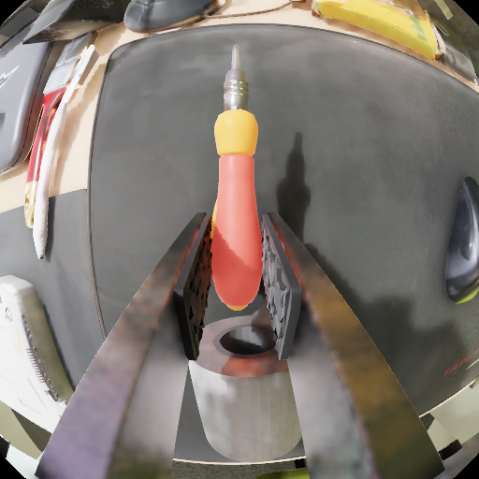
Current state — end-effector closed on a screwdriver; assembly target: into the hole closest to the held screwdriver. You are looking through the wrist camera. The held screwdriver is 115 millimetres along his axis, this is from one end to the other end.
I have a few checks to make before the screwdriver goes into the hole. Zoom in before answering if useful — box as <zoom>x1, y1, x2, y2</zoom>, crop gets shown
<zoom>110, 120, 400, 410</zoom>
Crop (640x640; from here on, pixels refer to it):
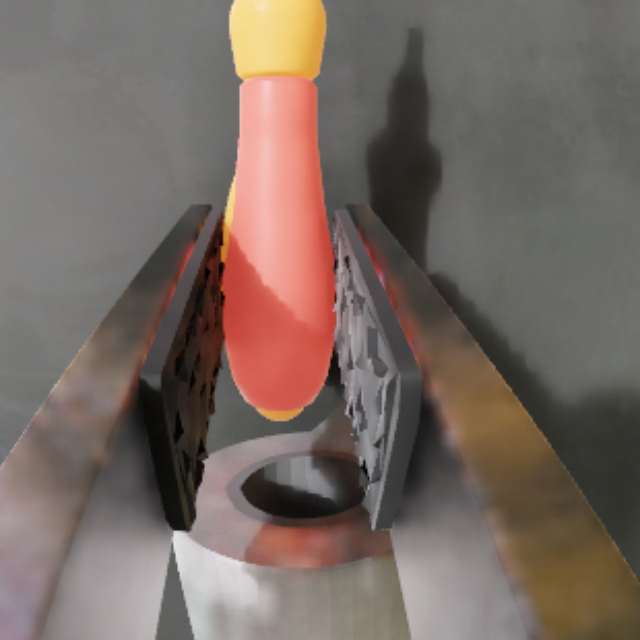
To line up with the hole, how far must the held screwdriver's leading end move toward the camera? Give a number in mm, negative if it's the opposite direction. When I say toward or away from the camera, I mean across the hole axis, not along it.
11.7
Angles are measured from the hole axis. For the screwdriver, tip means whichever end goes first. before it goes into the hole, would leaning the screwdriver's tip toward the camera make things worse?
no
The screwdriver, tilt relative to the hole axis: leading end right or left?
left
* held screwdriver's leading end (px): [280, 415]
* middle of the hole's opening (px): [306, 483]
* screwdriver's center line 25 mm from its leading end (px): [279, 295]
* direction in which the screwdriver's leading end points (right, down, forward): [0.00, 0.97, 0.23]
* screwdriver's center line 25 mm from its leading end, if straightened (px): [270, 290]
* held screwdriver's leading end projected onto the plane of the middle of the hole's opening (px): [283, 458]
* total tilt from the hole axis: 11°
